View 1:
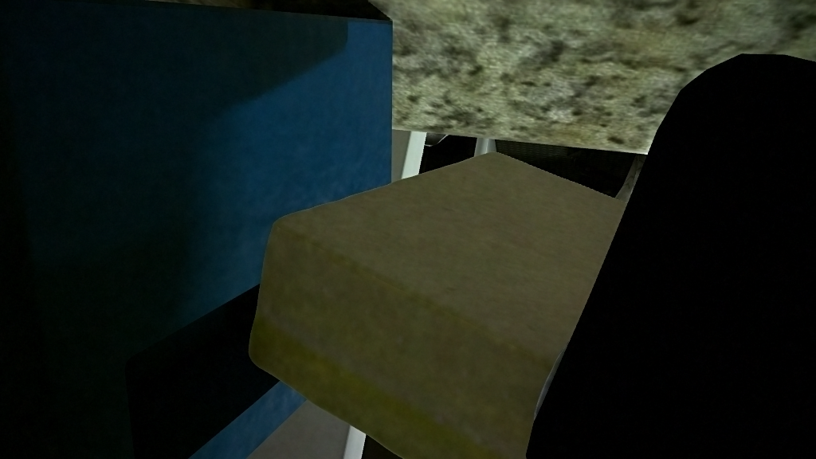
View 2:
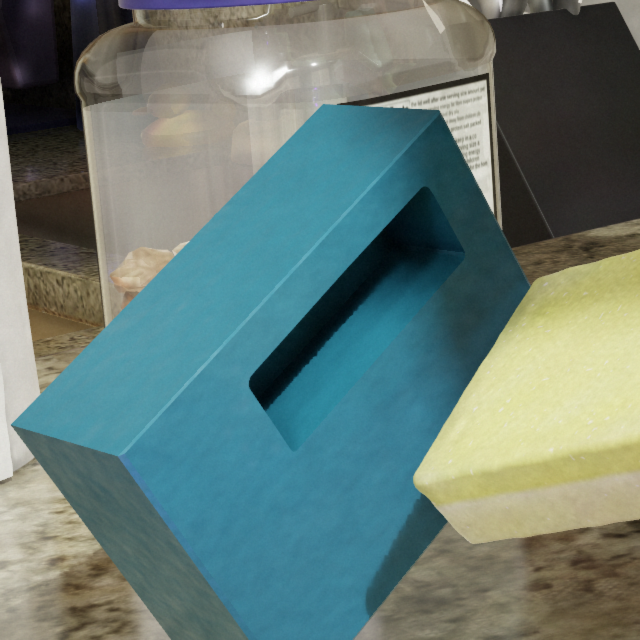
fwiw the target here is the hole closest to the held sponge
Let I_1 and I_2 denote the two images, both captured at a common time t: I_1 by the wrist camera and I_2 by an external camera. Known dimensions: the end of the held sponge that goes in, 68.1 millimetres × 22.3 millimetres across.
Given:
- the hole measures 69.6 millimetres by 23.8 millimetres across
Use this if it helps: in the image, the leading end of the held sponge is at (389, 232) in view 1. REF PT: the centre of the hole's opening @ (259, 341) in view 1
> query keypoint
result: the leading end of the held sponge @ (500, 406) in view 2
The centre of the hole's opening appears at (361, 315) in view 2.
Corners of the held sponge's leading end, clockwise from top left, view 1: (263, 216), (488, 147), (459, 241), (237, 361)
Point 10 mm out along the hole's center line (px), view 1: (304, 350)
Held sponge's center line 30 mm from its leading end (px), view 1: (550, 312)
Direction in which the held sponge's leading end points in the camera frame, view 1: [-0.83, -0.40, 0.40]
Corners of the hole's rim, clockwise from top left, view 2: (426, 180), (467, 256), (293, 455), (245, 380)
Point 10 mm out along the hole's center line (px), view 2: (390, 320)
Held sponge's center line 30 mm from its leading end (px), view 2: (593, 384)
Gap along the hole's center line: 28 mm
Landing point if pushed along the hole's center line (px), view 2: (414, 388)
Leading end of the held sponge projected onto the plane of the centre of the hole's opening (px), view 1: (246, 215)
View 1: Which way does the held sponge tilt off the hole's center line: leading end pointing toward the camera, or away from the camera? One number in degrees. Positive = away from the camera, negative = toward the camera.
3
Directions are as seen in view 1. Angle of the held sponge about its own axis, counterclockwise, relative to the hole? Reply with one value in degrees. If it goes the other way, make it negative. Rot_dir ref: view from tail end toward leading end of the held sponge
1
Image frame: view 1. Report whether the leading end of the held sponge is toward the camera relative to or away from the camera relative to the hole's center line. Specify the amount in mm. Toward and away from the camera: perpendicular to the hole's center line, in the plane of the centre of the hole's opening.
Toward, 13 mm
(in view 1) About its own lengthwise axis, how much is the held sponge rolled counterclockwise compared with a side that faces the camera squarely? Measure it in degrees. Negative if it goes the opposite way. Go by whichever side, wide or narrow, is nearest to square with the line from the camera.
26
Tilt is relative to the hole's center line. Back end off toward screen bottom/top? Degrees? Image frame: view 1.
Toward screen bottom, 18°
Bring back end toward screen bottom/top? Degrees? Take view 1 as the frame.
Toward screen top, 18°
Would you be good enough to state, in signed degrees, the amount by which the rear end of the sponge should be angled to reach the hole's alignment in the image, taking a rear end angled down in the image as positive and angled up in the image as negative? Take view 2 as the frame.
+17°
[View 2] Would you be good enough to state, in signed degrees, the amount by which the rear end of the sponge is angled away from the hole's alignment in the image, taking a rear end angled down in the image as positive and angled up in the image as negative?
-17°
